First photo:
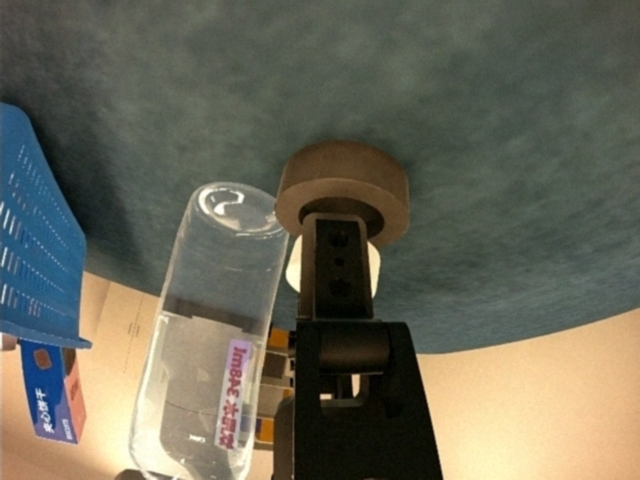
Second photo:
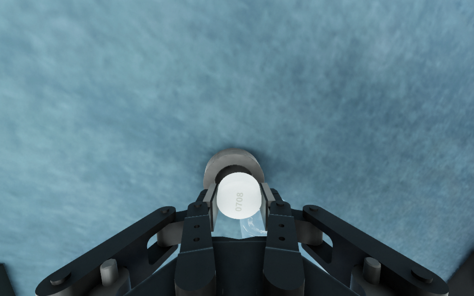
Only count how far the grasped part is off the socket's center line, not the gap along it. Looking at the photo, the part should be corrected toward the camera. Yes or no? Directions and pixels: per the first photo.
Yes

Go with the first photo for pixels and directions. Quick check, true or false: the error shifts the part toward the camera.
False

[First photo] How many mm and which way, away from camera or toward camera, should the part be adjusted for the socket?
3.1 mm toward the camera.

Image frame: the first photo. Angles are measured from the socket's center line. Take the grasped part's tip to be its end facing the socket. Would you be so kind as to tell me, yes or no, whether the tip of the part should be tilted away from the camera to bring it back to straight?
No

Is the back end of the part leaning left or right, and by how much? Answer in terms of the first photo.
Left, 6°

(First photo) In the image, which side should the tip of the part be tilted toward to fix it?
Left
